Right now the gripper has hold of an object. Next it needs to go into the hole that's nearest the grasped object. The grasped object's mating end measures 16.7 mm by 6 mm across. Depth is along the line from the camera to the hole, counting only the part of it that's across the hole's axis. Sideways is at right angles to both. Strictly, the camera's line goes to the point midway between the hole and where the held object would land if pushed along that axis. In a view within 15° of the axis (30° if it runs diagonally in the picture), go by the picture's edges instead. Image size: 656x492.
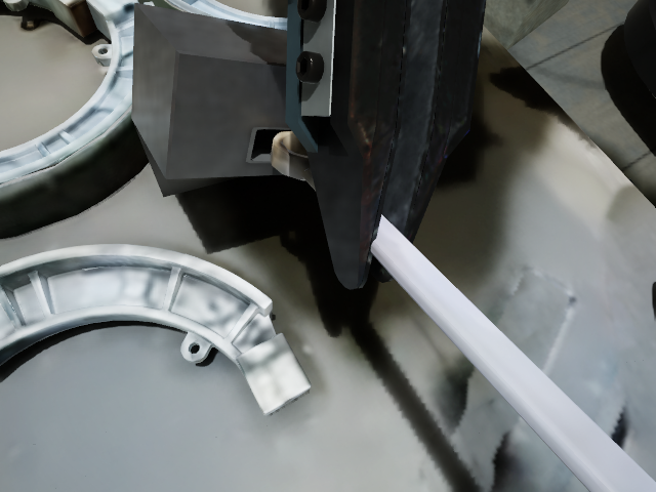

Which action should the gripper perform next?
Twist the object 3° clockwise, as seen from its rear end. Move the object 1 mm left. Then slide it straight in.

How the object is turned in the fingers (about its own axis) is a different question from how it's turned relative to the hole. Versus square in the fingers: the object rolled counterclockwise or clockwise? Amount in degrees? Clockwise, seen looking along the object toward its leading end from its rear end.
4° counterclockwise
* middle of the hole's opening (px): (286,145)
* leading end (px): (288,140)
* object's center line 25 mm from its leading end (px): (336,189)
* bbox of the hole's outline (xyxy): [250, 128, 321, 161]
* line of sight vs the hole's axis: 41°
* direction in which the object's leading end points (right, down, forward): [-0.51, -0.62, 0.60]

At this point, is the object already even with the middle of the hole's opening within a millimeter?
yes
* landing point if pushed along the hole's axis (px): (288,139)
